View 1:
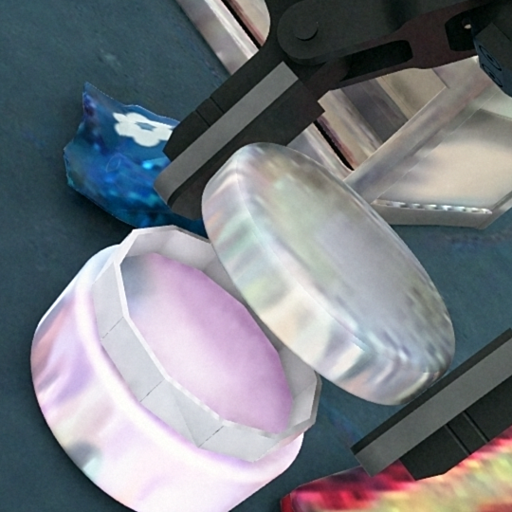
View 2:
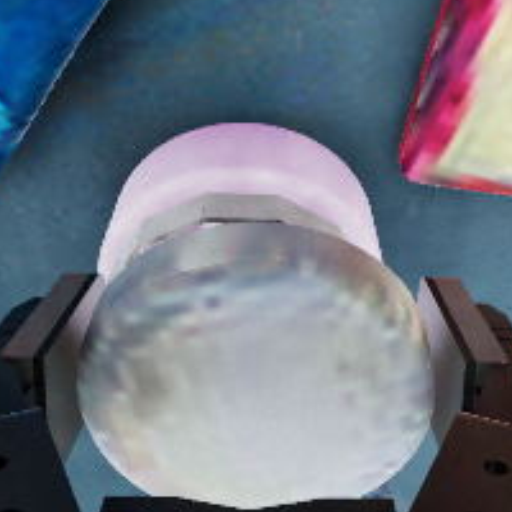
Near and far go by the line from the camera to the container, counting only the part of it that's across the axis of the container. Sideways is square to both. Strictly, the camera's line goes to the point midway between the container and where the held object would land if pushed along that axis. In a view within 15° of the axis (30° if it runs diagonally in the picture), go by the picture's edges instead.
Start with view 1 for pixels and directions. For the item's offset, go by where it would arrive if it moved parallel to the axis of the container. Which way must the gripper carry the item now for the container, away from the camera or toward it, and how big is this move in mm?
Toward the camera, 7 mm.
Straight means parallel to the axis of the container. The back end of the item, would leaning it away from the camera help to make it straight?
No
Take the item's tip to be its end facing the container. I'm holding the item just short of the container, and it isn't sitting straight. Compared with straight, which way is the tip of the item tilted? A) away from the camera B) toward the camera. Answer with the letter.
B
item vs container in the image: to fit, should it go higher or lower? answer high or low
high
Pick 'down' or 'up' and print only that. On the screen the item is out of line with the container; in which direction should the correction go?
up
